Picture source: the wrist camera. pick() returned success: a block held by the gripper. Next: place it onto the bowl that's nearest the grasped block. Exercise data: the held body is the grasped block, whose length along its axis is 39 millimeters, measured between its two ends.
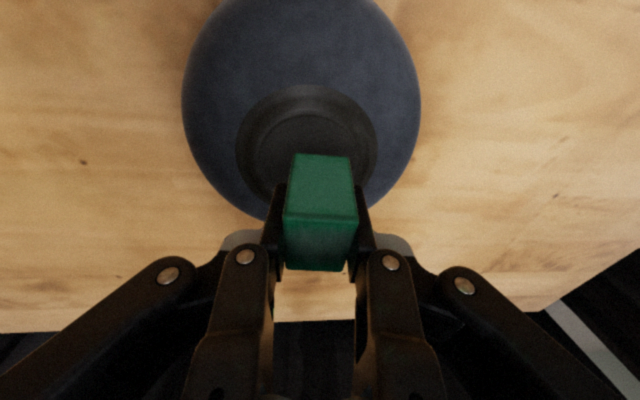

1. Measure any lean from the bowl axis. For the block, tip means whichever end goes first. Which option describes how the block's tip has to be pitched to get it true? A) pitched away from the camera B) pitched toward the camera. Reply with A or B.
A

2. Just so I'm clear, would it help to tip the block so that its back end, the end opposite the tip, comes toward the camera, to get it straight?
Yes

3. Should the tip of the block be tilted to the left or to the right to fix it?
The tip should be tilted to the left.

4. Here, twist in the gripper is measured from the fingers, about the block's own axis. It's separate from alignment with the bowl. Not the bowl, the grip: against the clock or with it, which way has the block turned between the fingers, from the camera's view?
with

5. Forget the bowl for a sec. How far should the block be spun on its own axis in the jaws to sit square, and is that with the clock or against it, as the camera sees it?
2 degrees against the clock

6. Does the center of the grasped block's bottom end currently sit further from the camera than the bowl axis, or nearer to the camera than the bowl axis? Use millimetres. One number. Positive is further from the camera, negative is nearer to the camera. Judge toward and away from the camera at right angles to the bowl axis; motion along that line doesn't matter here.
2.2

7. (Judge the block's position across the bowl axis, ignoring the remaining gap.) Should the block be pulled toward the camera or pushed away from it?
pulled
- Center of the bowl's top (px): (308, 164)
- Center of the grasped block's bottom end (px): (318, 183)
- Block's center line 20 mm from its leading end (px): (317, 212)
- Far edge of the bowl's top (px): (314, 209)
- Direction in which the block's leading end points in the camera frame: [0.01, -0.70, 0.71]
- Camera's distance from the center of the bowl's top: 12.3 cm
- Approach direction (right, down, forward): [-0.08, -0.62, 0.78]
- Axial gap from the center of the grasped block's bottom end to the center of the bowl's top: 16.3 mm
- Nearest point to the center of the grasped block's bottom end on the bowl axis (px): (309, 180)
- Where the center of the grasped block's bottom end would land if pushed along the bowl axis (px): (316, 167)
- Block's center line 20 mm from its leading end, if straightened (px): (321, 209)
